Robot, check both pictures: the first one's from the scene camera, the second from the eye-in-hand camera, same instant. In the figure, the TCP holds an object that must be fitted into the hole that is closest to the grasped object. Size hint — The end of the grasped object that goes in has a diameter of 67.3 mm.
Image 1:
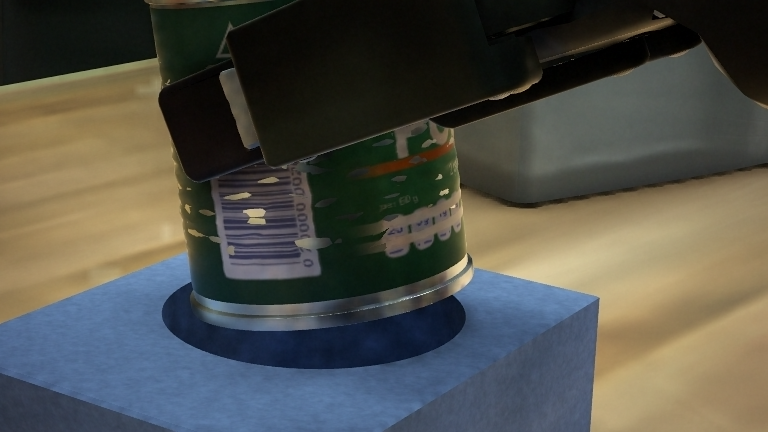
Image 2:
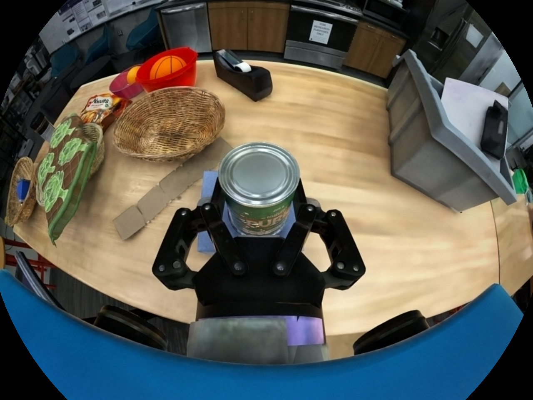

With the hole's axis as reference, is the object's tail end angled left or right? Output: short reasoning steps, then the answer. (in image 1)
Bottom at [332, 288]
30 mm back along its center line: [316, 165]
If it were straight, that would be at [335, 166]
The difference has a component of 18.8 px left
At about 4.3 px/mm, that's 18.8 / 4.3 = 4.4 mm
Its tail end leans asin(4.4 / 30) = 8° that way, so its bottom points right
Final answer: left

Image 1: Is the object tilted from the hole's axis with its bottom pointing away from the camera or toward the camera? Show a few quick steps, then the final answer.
If it were straight, the object would be seen about 70° from end-on
It's seen about 76° from end-on
Its tail end leans 76 - 70 = 6° away from the camera, so its bottom points toward the camera
Final answer: toward

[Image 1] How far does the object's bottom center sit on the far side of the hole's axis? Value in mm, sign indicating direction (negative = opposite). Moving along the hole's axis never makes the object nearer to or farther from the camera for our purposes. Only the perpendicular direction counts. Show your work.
Image 1: bottom at [332, 288], hole at [314, 310]
Image 2: bottom at [258, 211], hole at [258, 209]
Let g be the gap along the axis, d the offset away from image 1's camera, and s the offset to the right in image 1
s ≈ 4.3 mm
In image 1 it looks 5.3 mm out along the axis: 0.94 g + 0.35 d = 5.3
In image 2 it looks 0.8 mm across the axis (right is positive): 0.79 d + 0.62 s = 0.8
Solving: g = 6.5 mm, d = -2.4 mm
Final answer: -2.4
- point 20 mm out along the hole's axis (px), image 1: [315, 231]
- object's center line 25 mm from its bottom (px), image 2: [258, 200]
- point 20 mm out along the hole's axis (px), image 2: [258, 204]
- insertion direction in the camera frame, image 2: [-0.05, 0.35, 0.93]
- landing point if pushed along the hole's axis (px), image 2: [258, 213]
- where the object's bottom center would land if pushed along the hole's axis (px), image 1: [332, 314]

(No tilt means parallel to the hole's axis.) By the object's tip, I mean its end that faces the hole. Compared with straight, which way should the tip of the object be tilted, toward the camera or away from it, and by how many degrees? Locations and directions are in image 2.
Away from the camera, 10°

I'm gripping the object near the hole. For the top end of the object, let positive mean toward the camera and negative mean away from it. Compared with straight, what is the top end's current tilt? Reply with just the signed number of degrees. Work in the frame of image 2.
-10

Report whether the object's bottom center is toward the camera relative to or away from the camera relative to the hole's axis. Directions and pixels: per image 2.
toward
